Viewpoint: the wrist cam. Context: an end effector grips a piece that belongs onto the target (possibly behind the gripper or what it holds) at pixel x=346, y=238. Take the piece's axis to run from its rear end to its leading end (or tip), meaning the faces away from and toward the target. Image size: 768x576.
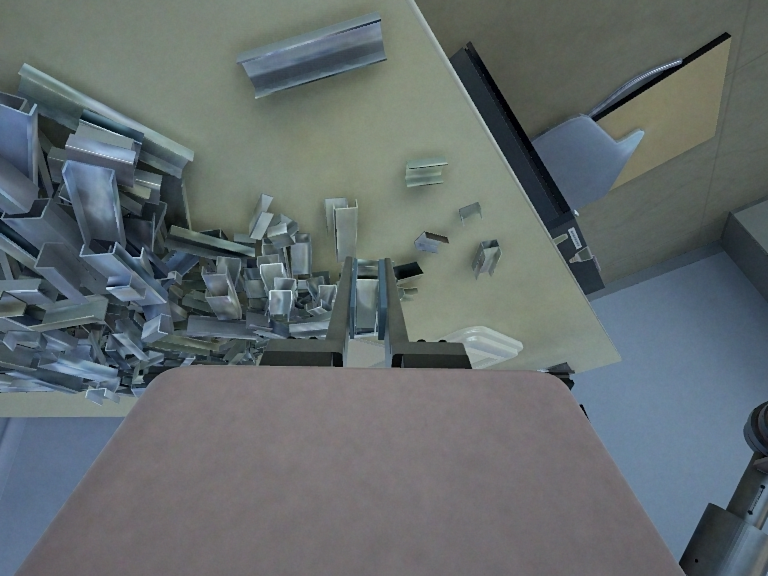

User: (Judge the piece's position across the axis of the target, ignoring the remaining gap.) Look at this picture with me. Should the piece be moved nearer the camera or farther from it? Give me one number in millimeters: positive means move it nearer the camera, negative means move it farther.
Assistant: +22 mm

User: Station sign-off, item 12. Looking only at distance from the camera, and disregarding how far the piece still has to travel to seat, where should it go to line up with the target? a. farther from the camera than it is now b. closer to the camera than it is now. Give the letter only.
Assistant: b

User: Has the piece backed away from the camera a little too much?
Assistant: Yes

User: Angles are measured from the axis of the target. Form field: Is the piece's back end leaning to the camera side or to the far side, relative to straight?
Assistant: The back end leans 8° to the camera side.

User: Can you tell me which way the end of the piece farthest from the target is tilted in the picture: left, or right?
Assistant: Left

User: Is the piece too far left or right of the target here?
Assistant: right

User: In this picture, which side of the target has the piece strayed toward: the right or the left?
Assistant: It has strayed toward the right.
